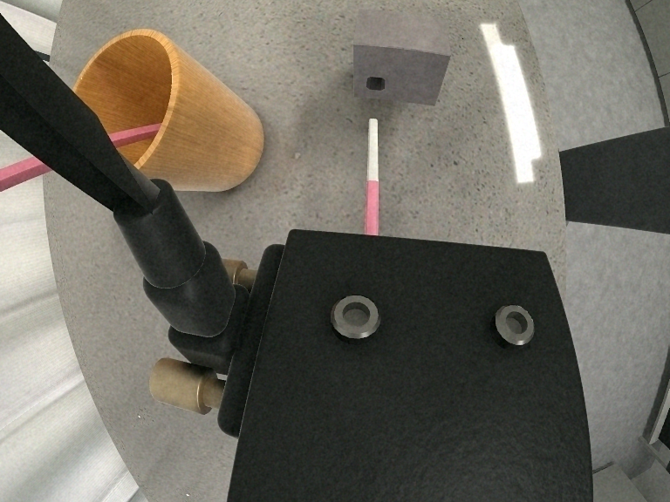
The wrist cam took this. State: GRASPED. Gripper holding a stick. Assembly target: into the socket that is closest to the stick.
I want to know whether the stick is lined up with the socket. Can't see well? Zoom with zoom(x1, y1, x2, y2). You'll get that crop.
zoom(310, 50, 430, 170)
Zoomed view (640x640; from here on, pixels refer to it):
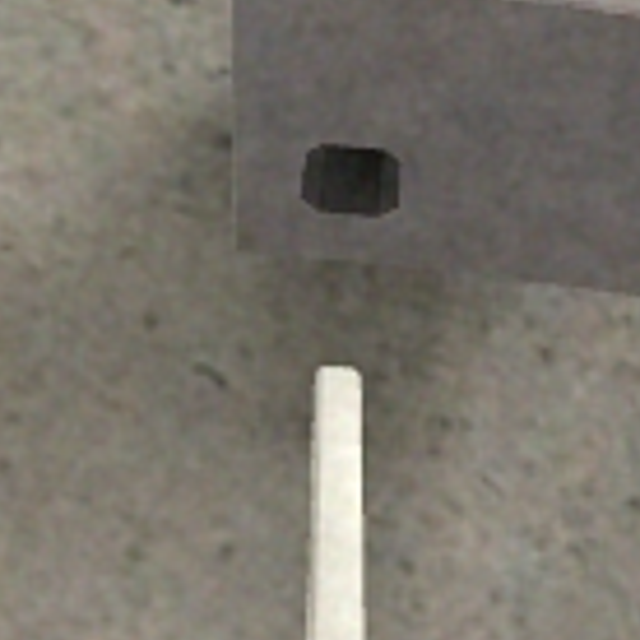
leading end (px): (336,375)
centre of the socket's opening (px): (351,181)
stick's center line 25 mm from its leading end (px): (335,574)
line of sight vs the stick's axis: 52 degrees
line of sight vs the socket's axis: 45 degrees
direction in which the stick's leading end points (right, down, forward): [0.06, -0.97, 0.24]
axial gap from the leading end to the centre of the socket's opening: 24.1 mm
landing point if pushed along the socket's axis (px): (350,215)

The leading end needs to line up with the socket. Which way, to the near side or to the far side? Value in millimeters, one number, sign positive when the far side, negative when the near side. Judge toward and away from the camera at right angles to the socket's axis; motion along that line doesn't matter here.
-5.7

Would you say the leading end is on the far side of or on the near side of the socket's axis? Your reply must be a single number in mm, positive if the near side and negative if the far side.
-5.7

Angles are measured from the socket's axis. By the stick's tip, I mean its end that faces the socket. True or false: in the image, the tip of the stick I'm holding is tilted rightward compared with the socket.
False

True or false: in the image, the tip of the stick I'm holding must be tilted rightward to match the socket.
True

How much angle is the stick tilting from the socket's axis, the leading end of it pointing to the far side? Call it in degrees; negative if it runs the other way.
-1
